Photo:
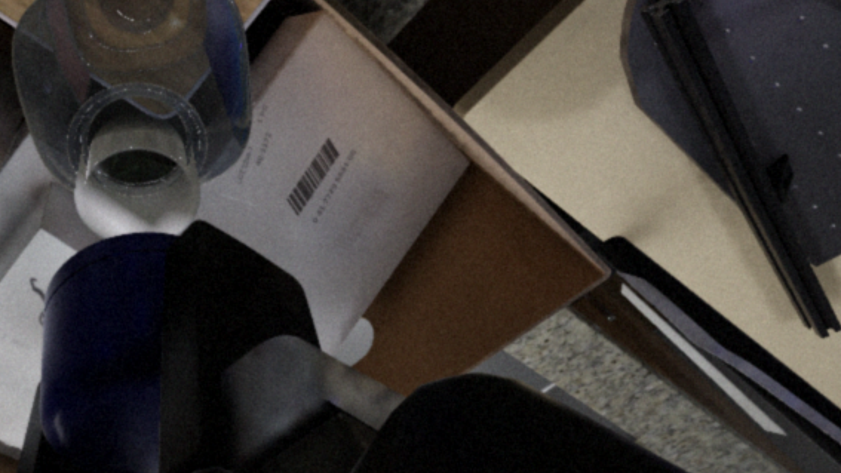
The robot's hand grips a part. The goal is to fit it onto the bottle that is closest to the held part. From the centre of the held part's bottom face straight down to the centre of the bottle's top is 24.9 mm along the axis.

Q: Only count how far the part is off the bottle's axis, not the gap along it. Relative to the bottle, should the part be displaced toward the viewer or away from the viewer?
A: Toward the viewer
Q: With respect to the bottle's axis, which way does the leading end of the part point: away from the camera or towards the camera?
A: Towards
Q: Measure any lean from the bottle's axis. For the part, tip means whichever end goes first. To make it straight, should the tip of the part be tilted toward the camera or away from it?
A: The tip should be tilted 5° away from the camera.
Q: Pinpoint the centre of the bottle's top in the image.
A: [137, 197]
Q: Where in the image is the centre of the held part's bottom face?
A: [139, 301]
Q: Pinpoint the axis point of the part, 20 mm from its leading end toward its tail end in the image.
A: [152, 414]
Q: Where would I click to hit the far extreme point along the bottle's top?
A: [138, 248]
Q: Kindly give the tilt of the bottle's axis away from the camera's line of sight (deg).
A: 33°
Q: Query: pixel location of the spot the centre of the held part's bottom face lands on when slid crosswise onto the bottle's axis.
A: [138, 282]
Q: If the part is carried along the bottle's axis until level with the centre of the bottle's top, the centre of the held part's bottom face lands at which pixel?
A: [138, 214]
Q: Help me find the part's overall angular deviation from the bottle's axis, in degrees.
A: 7°
